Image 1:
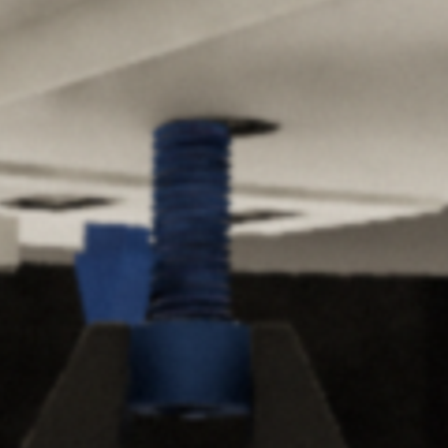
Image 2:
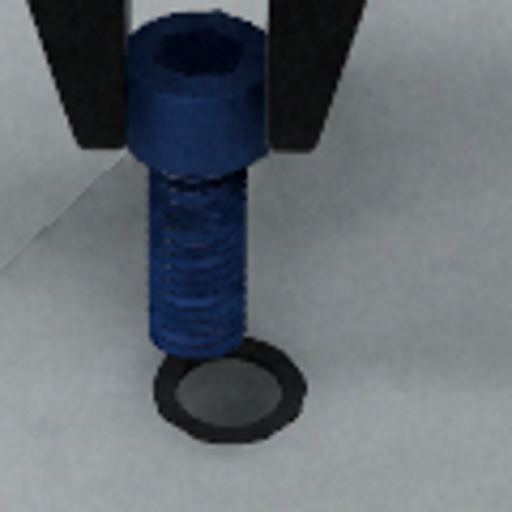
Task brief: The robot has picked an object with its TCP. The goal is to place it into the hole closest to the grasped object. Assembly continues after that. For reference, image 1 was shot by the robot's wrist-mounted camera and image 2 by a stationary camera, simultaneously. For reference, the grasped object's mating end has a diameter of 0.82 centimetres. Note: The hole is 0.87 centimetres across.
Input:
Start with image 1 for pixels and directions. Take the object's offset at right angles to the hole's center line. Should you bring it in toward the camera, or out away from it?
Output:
Out away from it
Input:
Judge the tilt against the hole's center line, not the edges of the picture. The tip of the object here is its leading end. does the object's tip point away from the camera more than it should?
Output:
yes
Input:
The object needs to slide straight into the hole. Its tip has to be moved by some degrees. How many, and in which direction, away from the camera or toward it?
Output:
8.0 degrees, toward the camera.
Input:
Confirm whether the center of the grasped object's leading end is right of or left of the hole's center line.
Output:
left
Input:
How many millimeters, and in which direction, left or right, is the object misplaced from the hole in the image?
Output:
3 mm, left
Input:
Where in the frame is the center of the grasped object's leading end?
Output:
(192,132)
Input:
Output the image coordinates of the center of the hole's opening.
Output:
(220,128)
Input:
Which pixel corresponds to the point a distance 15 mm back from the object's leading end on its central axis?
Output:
(192,275)
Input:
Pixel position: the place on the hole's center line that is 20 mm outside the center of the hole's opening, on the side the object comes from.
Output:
(219,316)
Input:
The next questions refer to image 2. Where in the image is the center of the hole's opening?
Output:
(229,388)
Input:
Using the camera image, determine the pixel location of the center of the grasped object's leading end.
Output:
(197,335)
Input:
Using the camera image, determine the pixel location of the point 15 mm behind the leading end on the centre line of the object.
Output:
(198,188)
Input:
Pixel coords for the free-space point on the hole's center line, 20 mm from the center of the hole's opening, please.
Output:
(229,213)
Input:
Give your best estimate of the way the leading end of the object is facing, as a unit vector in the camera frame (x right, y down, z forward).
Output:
[0.00, 0.81, 0.58]
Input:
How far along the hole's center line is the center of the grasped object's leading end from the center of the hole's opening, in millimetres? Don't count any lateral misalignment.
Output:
1 mm
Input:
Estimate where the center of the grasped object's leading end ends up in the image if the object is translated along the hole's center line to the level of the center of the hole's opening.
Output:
(197,345)
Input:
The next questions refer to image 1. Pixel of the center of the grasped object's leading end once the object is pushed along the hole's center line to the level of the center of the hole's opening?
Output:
(192,120)
